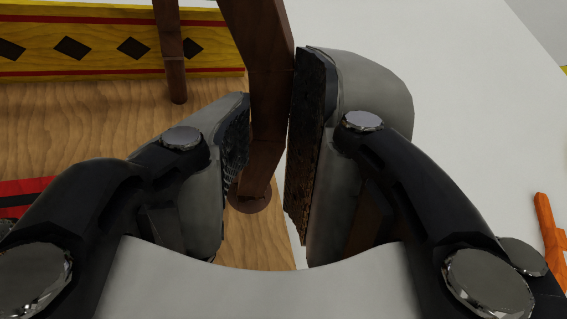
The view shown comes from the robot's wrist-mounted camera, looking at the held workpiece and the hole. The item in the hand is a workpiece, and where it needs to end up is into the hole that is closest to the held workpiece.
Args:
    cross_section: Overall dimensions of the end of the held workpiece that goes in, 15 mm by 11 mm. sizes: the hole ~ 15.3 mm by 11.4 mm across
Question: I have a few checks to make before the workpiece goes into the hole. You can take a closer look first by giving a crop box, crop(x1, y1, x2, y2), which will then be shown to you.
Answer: crop(190, 120, 290, 220)
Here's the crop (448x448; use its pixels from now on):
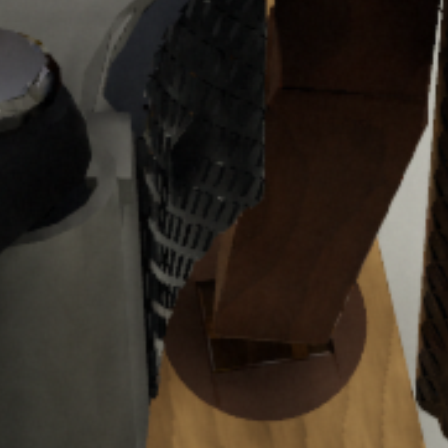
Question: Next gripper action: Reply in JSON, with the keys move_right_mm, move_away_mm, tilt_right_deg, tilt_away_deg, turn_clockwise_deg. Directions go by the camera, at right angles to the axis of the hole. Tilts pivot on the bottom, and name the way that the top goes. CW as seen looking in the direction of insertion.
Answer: {"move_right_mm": -0.1, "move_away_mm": 0.0, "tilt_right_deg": 1, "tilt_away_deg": -2, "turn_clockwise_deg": -14}
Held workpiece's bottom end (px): (269,310)
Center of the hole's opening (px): (265,318)
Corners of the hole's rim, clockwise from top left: (199,284), (314,269), (330,352), (213,369)
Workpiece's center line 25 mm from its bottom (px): (294,231)
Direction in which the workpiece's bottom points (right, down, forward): [-0.22, 0.45, 0.87]
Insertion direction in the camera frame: [-0.23, 0.42, 0.88]
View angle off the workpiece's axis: 22°
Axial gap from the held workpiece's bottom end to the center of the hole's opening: 3.4 mm
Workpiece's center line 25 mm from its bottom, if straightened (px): (297,238)
